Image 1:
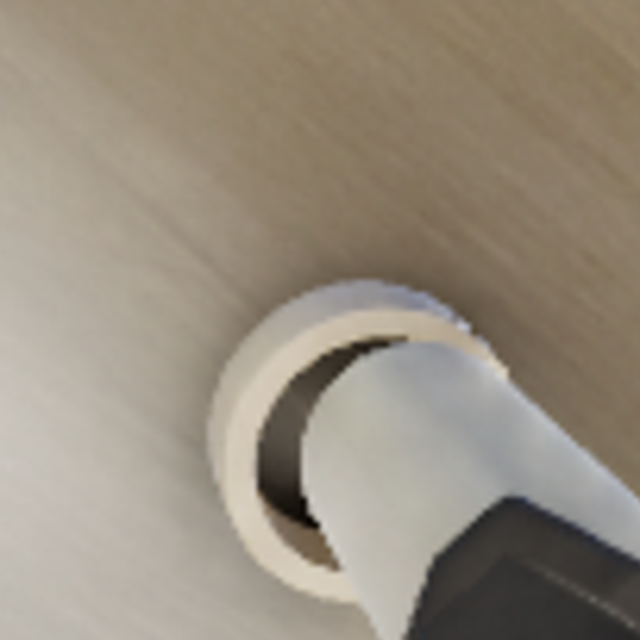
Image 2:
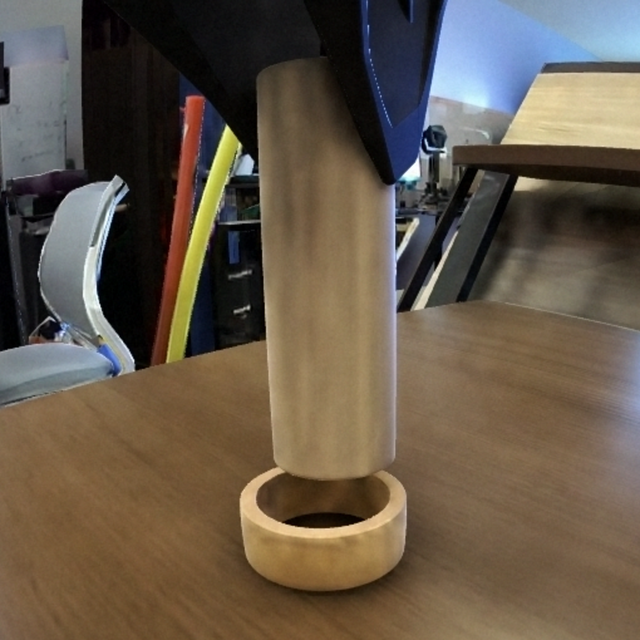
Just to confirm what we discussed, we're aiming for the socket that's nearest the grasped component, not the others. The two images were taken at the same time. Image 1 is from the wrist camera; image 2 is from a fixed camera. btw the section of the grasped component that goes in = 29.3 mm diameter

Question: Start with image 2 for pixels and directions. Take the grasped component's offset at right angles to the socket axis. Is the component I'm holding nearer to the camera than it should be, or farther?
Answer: It's farther than it should be.
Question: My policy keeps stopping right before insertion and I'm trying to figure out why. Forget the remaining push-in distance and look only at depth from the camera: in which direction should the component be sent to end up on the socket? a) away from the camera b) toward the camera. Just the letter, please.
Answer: b
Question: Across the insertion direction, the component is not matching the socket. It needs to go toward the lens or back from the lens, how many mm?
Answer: Toward the lens, 2.9 mm.
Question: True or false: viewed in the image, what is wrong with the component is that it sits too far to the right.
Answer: True
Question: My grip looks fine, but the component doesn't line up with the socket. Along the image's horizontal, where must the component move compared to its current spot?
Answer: To the left of it.
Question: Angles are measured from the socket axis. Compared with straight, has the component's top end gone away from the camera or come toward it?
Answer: Away
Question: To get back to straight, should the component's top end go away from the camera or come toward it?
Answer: Toward
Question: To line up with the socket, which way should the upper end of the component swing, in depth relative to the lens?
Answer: Toward the lens
